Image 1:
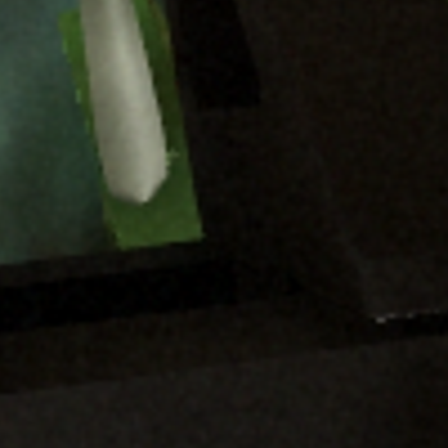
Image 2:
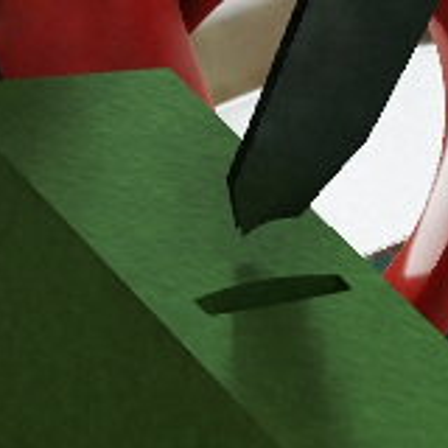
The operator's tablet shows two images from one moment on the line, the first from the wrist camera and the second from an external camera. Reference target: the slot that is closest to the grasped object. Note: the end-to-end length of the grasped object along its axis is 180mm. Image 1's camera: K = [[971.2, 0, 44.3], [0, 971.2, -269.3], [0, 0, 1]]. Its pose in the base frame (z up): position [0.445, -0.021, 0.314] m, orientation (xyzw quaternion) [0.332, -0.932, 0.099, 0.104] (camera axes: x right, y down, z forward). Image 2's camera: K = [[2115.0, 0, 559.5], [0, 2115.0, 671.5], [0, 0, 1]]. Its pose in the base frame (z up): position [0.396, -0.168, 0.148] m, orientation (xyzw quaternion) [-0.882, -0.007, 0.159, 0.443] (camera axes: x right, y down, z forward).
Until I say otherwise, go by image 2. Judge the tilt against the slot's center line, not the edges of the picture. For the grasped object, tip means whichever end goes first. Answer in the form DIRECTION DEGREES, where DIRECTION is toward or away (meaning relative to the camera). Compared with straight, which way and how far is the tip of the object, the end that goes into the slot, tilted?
away 19

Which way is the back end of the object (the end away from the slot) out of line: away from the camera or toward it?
Toward it

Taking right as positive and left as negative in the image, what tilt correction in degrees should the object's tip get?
4°

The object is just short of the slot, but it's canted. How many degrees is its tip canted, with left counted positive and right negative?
+4°

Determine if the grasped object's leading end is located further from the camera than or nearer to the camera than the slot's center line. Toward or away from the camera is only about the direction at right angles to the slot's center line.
further

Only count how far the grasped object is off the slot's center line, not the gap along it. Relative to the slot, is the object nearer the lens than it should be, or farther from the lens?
Farther
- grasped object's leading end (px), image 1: (141, 199)
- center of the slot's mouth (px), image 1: (149, 166)
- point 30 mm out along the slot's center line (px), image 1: (124, 149)
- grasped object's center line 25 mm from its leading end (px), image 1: (132, 151)
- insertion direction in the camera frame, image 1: [0.27, 0.49, 0.83]
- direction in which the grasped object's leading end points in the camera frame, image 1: [0.15, 0.74, 0.65]
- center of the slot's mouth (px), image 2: (272, 291)
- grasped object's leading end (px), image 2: (265, 220)
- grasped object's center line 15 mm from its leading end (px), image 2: (321, 107)
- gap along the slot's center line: 1.8 mm
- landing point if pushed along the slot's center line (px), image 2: (259, 237)
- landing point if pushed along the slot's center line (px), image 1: (143, 200)

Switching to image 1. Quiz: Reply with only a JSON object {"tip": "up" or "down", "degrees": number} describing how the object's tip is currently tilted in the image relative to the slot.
{"tip": "down", "degrees": 18}

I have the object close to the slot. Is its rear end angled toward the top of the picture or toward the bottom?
Top

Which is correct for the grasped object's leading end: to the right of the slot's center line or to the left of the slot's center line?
left

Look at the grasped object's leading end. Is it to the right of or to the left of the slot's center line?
left
